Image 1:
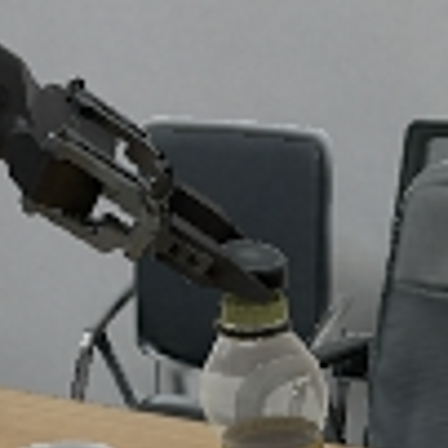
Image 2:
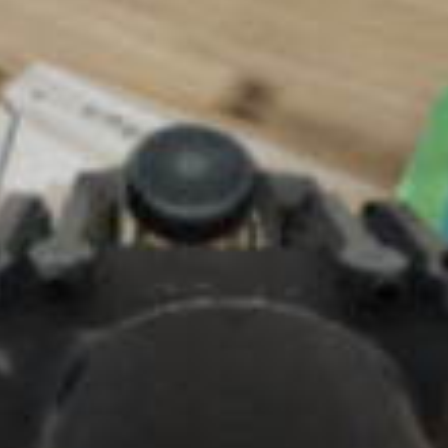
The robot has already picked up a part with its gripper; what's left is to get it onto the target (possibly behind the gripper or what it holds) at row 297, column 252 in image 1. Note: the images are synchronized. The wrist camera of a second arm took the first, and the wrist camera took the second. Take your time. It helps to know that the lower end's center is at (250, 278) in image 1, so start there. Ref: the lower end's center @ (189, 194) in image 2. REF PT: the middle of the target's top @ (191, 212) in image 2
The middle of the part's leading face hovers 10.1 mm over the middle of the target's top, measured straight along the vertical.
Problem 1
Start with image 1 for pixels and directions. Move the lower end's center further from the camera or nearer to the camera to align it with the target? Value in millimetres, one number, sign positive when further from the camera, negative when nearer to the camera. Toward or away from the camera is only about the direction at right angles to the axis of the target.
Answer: 0.3
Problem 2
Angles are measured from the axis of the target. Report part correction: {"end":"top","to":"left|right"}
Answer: {"end":"top","to":"left"}
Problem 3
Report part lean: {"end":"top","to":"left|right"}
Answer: {"end":"top","to":"right"}
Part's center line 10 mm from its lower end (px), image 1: (249, 260)
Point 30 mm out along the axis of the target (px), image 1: (244, 239)
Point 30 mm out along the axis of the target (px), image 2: (182, 154)
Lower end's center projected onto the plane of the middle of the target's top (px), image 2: (192, 212)
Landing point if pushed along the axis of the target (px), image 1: (253, 298)
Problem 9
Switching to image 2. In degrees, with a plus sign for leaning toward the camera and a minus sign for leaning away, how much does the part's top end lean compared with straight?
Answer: -6°
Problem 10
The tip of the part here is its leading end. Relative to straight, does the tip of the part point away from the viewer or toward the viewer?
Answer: toward
